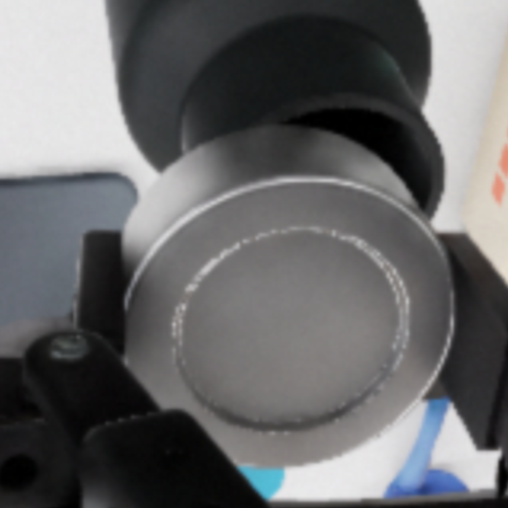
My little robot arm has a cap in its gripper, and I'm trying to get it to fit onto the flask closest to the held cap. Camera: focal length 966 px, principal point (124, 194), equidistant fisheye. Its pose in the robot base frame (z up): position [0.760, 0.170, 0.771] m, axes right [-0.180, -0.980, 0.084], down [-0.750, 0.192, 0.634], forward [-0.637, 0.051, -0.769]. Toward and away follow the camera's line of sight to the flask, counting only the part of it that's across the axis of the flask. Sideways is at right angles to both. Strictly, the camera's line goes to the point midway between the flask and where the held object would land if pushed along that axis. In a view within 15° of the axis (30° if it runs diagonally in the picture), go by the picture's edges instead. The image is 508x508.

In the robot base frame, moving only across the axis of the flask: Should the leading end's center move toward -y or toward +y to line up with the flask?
-y

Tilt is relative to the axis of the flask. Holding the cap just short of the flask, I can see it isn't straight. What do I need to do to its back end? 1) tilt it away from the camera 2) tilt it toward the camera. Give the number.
1

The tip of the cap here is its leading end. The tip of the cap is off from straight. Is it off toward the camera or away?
away

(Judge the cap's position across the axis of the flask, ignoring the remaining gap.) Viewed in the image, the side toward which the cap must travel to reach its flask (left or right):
Right

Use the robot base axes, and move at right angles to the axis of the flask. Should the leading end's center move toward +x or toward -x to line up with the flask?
+x

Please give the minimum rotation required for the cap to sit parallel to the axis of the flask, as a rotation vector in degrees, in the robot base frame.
[1, -16, 0]

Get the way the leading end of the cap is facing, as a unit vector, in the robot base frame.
[-0.28, -0.02, -0.96]

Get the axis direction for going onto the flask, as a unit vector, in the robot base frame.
[0.00, 0.00, -1.00]

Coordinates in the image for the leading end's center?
(272, 272)

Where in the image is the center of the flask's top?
(325, 202)

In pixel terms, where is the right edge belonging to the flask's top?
(446, 161)

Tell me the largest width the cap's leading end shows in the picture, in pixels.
312 px

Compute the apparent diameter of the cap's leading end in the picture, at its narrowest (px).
271 px

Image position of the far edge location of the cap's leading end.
(314, 391)

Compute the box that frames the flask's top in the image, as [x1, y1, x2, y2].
[199, 95, 446, 292]

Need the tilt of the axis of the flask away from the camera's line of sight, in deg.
43 deg

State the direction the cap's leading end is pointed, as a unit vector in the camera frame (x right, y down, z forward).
[-0.01, -0.40, 0.92]

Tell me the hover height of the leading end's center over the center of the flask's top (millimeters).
13.4 mm

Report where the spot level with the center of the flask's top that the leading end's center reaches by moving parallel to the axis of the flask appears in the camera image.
(258, 223)
